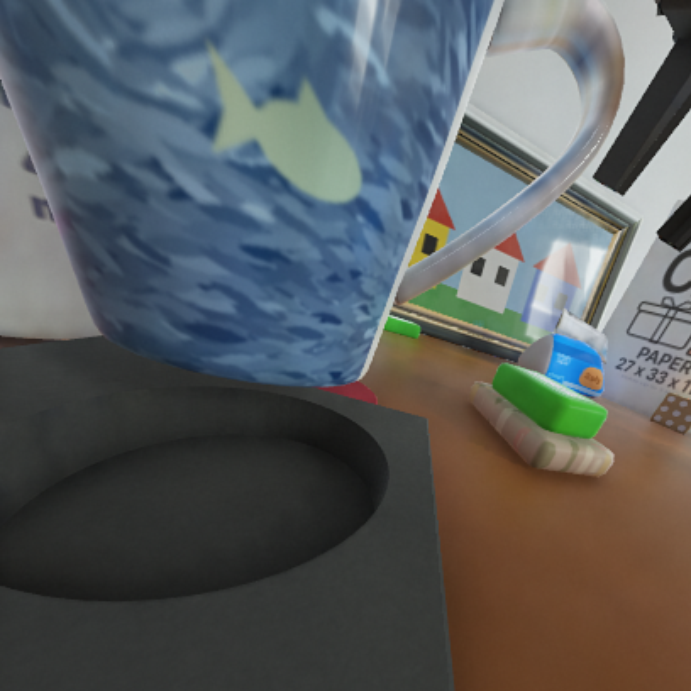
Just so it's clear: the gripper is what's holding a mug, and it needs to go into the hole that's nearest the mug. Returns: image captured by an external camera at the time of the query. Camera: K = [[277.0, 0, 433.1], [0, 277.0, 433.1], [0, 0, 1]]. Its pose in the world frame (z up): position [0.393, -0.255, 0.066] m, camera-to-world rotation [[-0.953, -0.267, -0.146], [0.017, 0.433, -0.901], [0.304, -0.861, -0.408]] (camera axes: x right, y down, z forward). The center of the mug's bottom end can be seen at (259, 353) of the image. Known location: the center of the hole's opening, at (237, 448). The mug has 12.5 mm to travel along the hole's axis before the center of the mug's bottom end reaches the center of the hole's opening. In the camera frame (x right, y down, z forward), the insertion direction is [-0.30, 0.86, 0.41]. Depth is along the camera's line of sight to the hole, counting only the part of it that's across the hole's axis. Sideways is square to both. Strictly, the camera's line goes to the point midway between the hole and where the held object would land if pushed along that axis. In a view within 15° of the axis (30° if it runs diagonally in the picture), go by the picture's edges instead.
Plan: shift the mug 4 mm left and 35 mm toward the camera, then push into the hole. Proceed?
Not yet. Swing the mug's back end 4 deg toward the camera, pivoting on its lower end. Then make that move, and slide it straight in.
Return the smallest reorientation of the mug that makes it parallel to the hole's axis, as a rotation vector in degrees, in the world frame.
[-4, -1, 0]
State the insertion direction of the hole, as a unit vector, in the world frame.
[0.00, 0.00, -1.00]
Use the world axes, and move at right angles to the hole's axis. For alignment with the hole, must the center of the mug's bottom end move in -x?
Yes
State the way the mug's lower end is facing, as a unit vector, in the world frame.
[-0.02, 0.06, -1.00]
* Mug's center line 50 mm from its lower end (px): (271, 151)
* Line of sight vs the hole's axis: 57 deg
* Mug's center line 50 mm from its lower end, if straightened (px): (269, 146)
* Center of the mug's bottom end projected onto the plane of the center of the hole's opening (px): (257, 390)
